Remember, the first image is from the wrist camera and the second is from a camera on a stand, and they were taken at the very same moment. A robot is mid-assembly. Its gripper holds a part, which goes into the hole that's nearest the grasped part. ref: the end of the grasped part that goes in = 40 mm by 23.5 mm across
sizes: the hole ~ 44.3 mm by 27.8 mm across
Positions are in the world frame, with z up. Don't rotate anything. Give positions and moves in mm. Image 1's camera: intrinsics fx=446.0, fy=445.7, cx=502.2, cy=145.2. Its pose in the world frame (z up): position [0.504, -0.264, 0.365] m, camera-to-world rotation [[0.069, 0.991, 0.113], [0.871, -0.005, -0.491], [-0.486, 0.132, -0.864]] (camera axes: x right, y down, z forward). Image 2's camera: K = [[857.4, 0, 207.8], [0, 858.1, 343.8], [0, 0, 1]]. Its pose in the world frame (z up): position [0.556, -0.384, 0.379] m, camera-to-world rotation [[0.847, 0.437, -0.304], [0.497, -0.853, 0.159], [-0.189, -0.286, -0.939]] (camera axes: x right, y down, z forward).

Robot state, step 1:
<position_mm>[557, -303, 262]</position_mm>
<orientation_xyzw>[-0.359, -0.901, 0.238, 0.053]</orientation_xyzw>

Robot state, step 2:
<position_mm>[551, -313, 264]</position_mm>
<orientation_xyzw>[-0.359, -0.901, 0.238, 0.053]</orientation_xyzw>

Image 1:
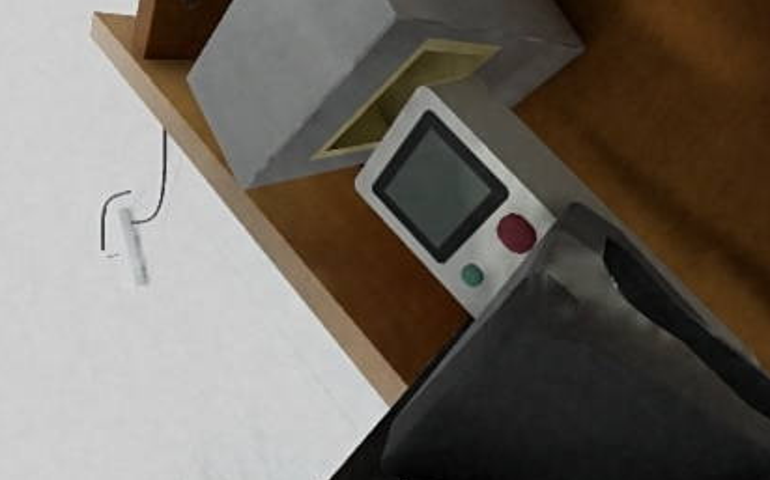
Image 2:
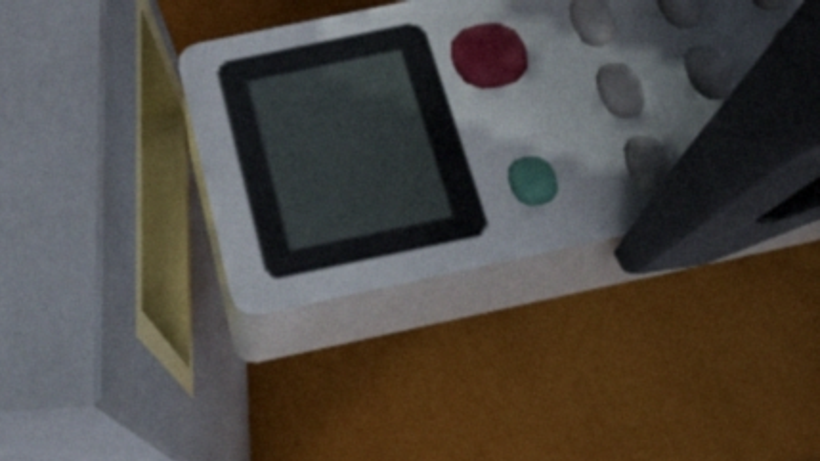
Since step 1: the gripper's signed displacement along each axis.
[-6, -10, 2]
